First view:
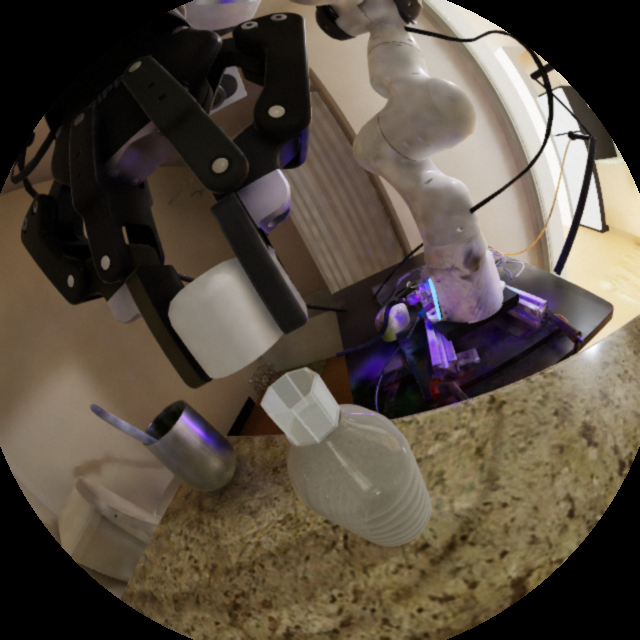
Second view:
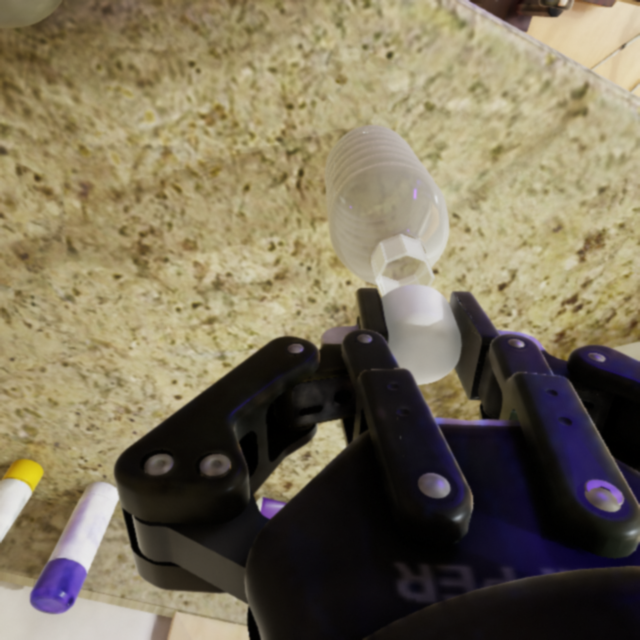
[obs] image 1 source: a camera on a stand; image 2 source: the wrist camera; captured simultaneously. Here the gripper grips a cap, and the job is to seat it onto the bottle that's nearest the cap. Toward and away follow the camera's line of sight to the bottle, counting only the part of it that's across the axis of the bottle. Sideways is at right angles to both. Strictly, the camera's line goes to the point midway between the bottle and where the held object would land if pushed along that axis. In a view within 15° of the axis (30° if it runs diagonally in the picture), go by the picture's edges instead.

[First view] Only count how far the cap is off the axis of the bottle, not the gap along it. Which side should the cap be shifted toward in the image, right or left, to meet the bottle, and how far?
Right, 2.3 mm
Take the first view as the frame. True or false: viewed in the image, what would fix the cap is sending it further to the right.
True
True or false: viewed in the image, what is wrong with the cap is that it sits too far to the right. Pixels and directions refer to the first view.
False
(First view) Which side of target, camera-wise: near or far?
Near.
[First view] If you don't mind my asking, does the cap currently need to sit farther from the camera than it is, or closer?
farther
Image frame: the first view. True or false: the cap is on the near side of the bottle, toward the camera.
True
